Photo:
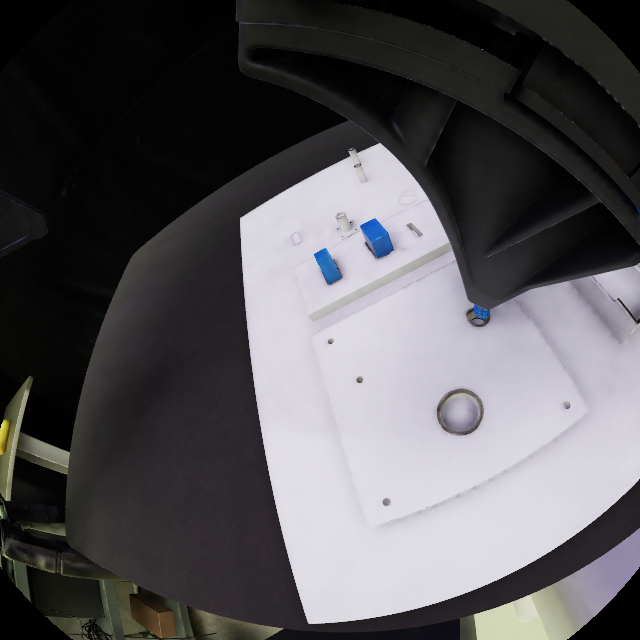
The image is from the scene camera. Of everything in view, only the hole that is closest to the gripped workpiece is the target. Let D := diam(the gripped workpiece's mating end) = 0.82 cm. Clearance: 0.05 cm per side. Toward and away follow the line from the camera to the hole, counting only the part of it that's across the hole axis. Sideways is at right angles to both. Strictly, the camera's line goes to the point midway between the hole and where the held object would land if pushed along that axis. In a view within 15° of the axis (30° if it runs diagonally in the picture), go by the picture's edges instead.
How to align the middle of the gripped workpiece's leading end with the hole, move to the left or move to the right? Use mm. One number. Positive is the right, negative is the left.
-2

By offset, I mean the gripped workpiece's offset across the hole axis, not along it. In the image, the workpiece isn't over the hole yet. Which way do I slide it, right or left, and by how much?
Left, 2 mm
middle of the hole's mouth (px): [478, 316]
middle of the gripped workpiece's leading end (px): [481, 311]
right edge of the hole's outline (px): [487, 317]
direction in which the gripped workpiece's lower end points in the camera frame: [0.43, 0.52, 0.74]
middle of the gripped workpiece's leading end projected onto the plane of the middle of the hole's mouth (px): [481, 315]
